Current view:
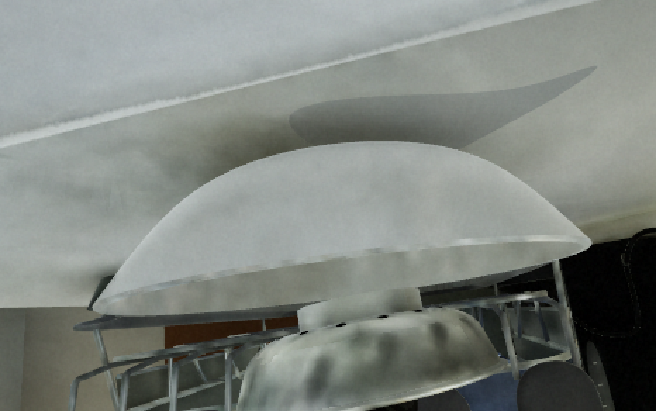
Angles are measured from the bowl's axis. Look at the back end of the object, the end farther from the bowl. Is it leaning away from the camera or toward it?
Toward it

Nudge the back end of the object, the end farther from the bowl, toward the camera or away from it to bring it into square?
Away from it

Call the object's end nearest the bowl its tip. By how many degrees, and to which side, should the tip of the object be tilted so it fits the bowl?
2° to the right
